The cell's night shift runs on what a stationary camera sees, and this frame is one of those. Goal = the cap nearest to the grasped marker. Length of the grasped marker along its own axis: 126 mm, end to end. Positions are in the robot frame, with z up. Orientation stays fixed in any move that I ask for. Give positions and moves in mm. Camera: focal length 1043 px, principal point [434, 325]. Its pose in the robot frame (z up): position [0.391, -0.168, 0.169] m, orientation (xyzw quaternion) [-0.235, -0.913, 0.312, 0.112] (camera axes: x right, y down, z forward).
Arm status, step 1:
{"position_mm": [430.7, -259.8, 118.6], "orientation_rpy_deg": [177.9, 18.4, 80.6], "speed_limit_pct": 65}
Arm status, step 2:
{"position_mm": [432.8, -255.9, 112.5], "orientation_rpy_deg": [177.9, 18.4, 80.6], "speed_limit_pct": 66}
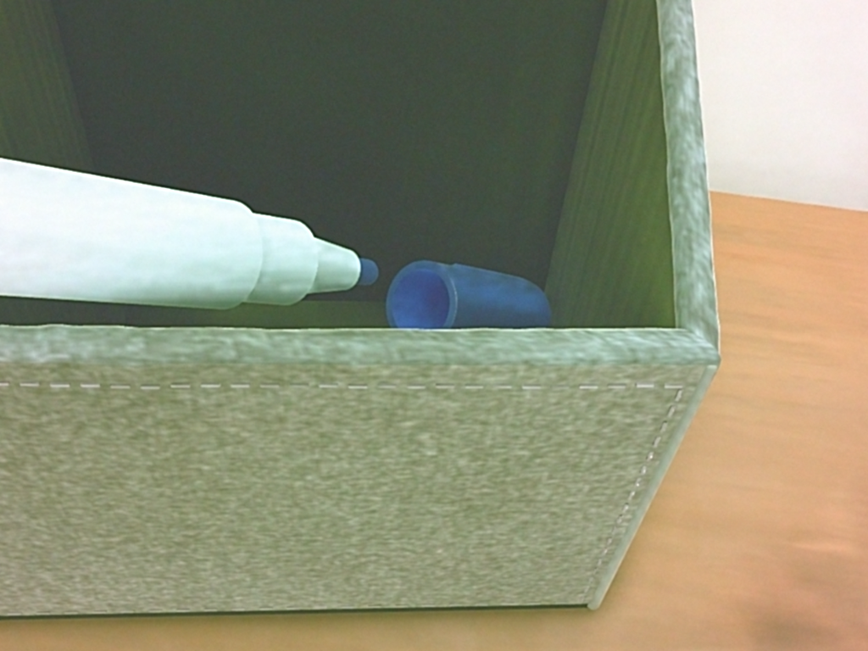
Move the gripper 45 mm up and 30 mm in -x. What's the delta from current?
[-30.0, 0.0, 45.0]
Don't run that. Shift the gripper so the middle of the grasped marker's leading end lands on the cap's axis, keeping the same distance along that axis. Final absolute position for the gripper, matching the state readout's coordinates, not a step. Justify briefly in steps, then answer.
Now at [432.8, -255.9, 112.5]
Move by [3.4, -0.4, -4.0]
x: 432.8 + 3.4 = 436.2
y: -255.9 - 0.4 = -256.3
z: 112.5 - 4.0 = 108.5
Answer: [436.2, -256.3, 108.5]
